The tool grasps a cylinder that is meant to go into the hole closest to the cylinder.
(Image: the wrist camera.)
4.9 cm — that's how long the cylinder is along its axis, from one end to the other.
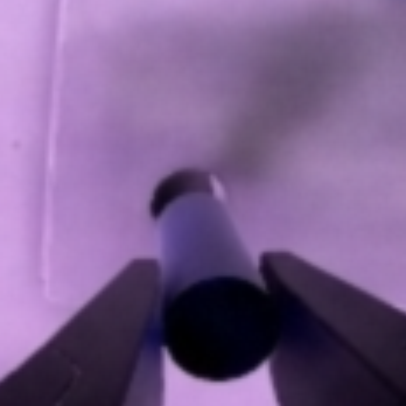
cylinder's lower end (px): (196,230)
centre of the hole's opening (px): (188,206)
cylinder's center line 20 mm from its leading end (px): (204,261)
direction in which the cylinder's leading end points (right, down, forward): [-0.01, -0.06, 1.00]
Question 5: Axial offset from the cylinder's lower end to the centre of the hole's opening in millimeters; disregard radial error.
Hard to tell from this far: about 5 to 21 mm. A closer look would help.
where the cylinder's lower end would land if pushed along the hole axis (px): (182,211)
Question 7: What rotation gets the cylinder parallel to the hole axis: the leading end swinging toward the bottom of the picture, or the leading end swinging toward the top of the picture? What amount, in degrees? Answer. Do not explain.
1 degree down
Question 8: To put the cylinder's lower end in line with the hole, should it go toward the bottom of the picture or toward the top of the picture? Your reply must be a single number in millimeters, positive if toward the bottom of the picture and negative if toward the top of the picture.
-1
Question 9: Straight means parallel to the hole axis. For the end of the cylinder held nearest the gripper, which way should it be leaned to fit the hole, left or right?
right
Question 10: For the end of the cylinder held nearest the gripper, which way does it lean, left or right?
left
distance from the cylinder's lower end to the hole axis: 2 mm
